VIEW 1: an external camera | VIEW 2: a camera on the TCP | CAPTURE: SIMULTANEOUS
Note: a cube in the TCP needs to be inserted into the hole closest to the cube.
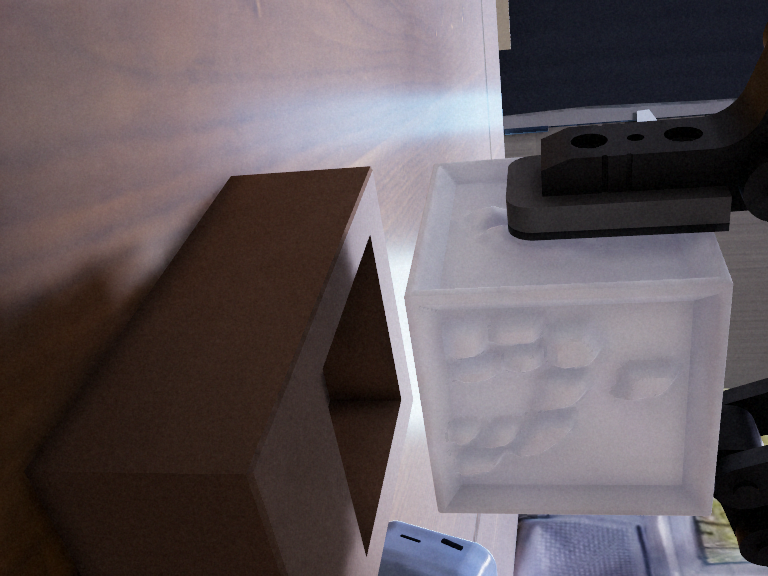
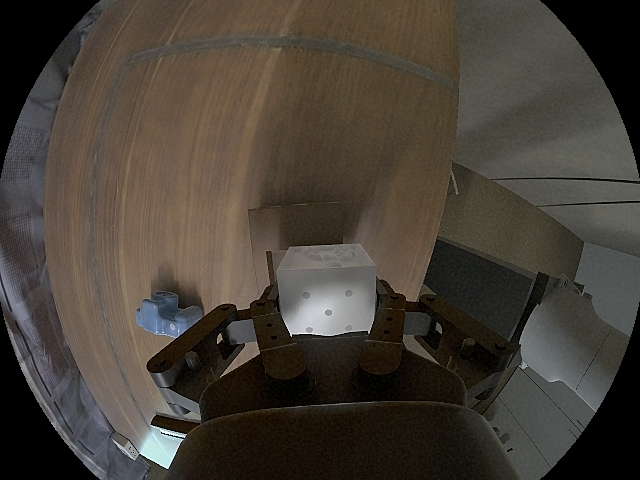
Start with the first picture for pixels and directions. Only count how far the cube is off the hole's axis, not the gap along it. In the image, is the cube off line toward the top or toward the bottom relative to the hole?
Toward the top
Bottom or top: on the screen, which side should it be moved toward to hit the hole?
bottom
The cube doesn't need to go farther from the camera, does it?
Yes, it does.
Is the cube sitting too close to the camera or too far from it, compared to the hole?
Too close
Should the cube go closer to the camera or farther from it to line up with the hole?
Farther
